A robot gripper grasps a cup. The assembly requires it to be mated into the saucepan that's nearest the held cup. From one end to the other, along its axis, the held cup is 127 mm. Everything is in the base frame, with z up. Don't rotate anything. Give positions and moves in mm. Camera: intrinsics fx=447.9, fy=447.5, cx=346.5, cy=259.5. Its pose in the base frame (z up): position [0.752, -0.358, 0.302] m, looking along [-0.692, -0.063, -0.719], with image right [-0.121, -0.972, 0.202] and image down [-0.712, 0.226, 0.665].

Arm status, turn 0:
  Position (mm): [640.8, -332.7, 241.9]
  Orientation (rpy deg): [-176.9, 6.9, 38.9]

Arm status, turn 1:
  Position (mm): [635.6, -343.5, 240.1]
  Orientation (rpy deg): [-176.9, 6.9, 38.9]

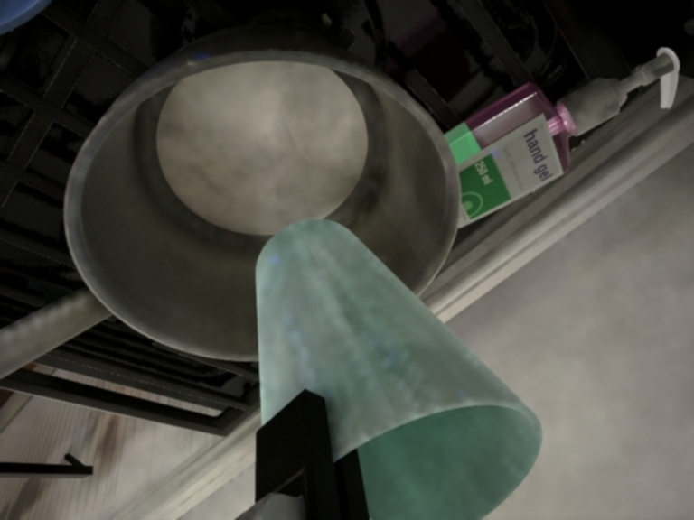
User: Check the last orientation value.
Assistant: [-176.9, 6.9, 38.9]

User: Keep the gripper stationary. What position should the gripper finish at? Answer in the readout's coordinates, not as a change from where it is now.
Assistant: [635.6, -343.5, 240.1]
